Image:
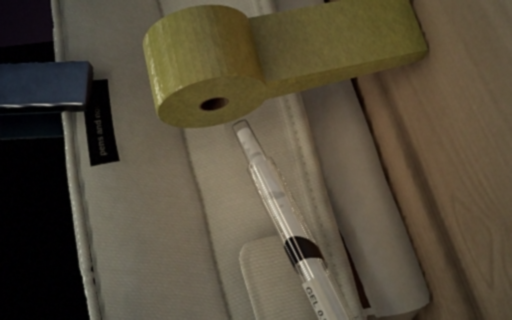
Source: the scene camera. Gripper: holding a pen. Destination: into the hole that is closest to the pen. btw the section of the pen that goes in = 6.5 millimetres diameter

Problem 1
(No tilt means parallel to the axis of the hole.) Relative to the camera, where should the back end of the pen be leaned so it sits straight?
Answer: Toward the camera
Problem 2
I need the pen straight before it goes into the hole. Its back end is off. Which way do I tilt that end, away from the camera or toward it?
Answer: Toward the camera.
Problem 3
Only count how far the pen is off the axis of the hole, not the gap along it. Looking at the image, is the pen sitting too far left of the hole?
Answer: No
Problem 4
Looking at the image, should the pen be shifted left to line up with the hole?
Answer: Yes
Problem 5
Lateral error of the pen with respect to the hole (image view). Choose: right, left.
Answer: Right
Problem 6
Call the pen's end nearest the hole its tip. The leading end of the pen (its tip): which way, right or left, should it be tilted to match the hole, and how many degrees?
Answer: Right, 12°
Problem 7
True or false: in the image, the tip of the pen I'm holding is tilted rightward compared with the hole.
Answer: False
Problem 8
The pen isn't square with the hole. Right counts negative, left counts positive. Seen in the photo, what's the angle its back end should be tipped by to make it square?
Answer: 12°
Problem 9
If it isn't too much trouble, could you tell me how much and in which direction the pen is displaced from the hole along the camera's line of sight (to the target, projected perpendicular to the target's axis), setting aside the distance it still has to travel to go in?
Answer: 6.4 mm away from the camera
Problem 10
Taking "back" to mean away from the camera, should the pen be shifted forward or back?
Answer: forward
